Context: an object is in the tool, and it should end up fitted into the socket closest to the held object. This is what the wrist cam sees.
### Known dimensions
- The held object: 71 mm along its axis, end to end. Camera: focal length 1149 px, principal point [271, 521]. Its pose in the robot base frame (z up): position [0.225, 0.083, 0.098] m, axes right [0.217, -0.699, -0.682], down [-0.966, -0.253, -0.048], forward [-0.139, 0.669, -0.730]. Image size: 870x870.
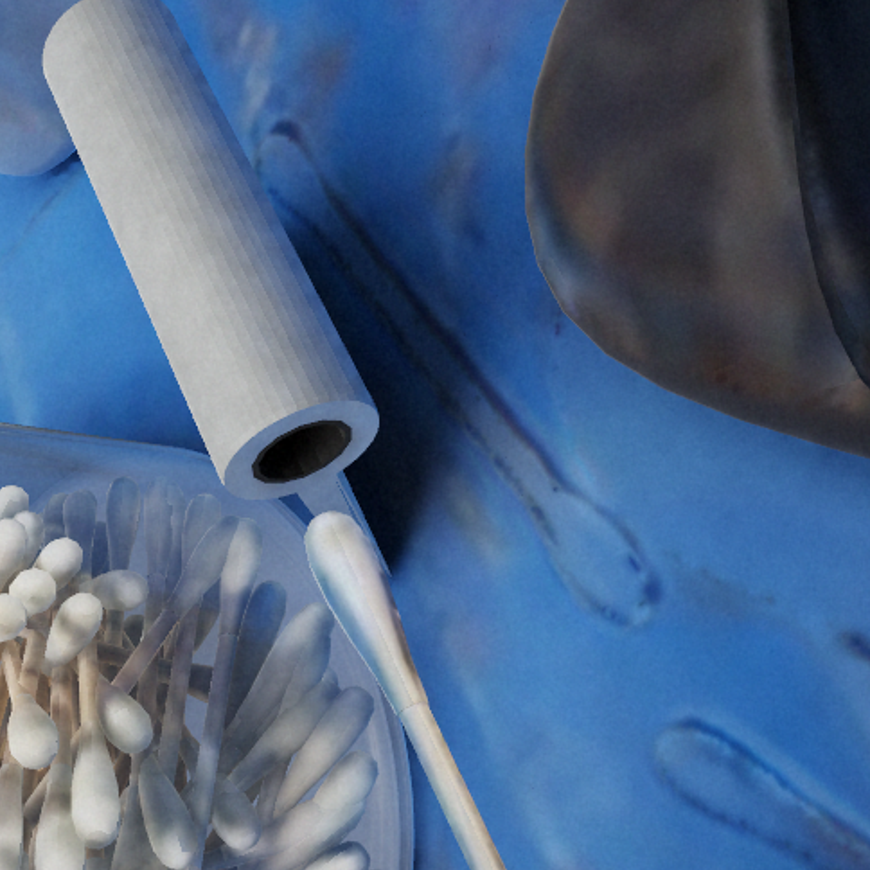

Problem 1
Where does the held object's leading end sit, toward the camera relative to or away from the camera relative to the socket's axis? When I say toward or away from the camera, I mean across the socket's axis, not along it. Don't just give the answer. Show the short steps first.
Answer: Leading end at [322, 516], socket at [302, 452]
Gap along the axis ≈ 7.5 mm
Pushed straight in, it lands at [282, 431]
Its miss has a component of 28.0 px toward the camera
Scale that way ≈ 6.08 px/mm
Offset = 28.0 / 6.08 = 4.6 mm
Final answer: Toward
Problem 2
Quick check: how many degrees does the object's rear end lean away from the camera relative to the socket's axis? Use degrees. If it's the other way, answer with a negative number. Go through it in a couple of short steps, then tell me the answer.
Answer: If it were straight, the object would be seen about 67° from end-on
It's seen about 67° from end-on
Its rear end leans 67 - 67 = 0°
Final answer: 0
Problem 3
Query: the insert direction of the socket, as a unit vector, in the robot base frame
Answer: [0.67, 0.74, 0.00]
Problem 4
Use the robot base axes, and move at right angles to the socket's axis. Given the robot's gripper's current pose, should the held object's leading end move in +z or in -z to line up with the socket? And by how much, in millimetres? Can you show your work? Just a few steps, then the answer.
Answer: Move right ≈ 0.7 mm, along [0.62, -0.55, -0.56]
Move away from the camera ≈ 4.6 mm, along [-0.42, 0.38, -0.83]
z: 0.7 × -0.56 + 4.6 × -0.83 = -4.2 mm
Final answer: -z, 4.2 mm
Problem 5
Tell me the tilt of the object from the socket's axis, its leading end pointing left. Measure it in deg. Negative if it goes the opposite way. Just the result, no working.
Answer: 0
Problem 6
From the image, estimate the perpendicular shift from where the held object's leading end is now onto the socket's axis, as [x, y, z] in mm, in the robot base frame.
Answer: [-1.5, 1.3, -4.2]
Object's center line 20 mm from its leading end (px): [446, 780]
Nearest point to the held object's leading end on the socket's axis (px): [341, 534]
